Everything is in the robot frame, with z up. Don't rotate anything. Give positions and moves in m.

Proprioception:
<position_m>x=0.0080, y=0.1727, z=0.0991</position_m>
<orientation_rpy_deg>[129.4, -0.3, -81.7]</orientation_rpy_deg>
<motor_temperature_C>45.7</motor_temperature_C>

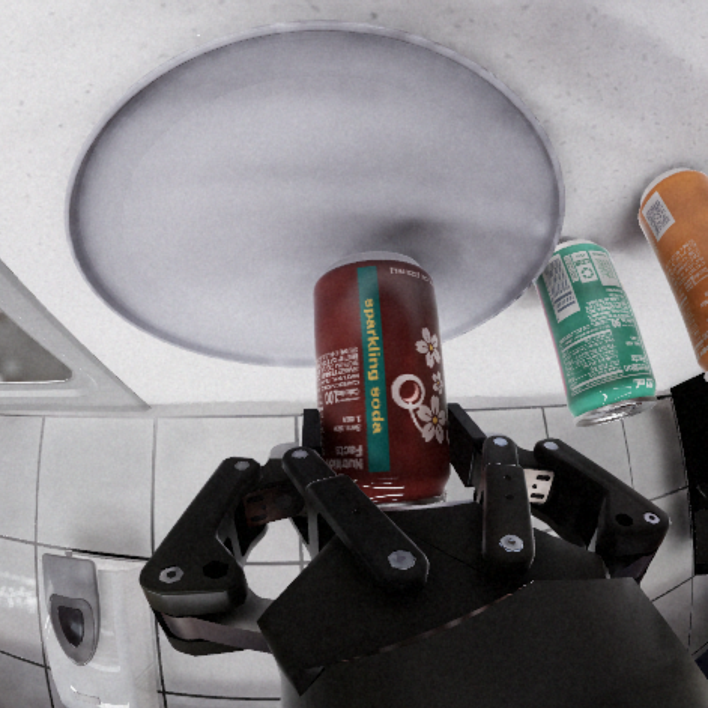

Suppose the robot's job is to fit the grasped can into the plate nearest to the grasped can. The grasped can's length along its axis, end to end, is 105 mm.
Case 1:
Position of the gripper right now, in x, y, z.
x=0.0080, y=0.1727, z=0.0991
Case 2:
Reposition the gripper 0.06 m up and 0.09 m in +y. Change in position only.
x=0.0000, y=0.0900, z=0.0600
